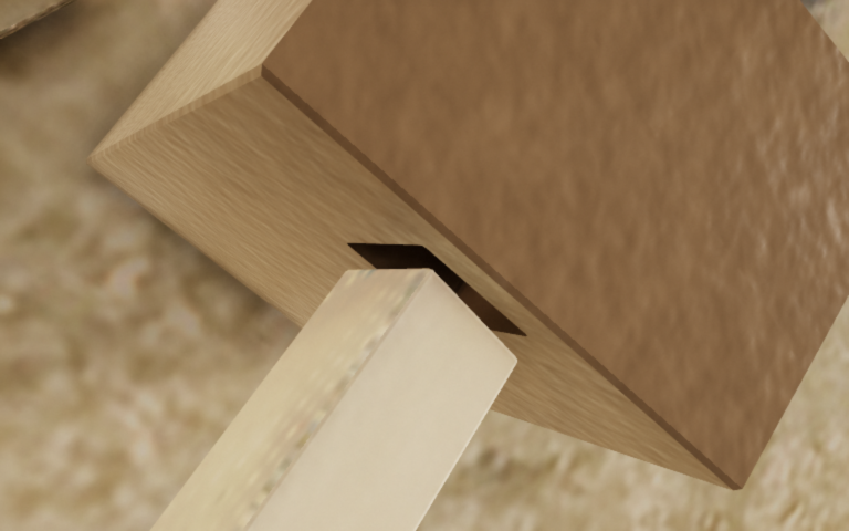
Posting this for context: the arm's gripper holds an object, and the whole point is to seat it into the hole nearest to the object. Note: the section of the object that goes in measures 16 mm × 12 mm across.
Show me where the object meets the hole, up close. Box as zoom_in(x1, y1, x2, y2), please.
zoom_in(230, 131, 630, 531)
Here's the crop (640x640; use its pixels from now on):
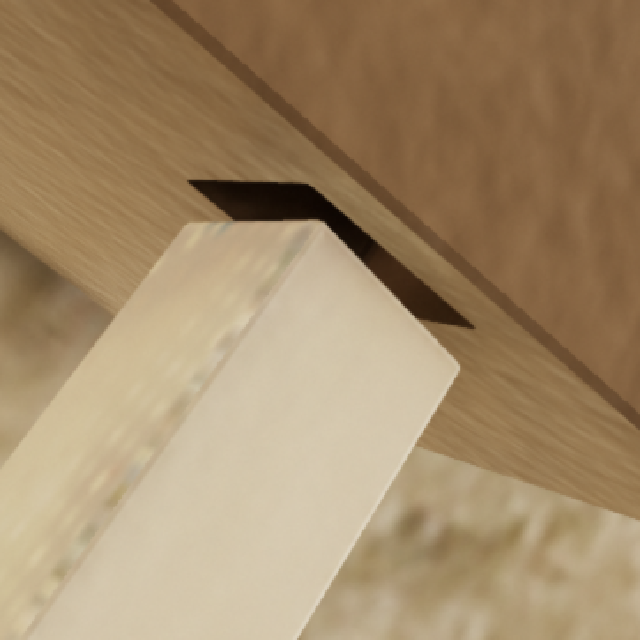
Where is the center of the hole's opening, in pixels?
[323, 250]
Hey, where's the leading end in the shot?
[321, 282]
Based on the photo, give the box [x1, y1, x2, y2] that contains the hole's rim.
[184, 179, 479, 330]
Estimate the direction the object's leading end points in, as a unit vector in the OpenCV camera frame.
[0.55, -0.77, 0.32]
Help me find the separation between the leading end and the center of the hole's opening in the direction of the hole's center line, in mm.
3 mm
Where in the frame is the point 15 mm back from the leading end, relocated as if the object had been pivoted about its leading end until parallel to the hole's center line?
[159, 521]
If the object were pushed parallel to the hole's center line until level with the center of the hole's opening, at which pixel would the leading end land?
[347, 245]
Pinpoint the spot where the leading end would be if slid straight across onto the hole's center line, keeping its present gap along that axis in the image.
[298, 286]
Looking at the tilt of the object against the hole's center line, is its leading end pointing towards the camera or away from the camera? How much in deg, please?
away, 4°
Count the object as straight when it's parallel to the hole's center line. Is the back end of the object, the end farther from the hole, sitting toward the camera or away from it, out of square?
Toward the camera
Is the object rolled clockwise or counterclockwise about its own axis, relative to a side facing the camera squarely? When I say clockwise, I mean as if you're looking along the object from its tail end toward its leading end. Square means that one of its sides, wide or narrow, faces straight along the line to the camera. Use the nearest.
clockwise
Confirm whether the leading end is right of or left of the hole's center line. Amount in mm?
right, 1 mm
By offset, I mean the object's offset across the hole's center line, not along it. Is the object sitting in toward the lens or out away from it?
in
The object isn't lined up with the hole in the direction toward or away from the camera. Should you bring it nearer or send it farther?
Farther
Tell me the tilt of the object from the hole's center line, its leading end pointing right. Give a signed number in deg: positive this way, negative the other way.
+1
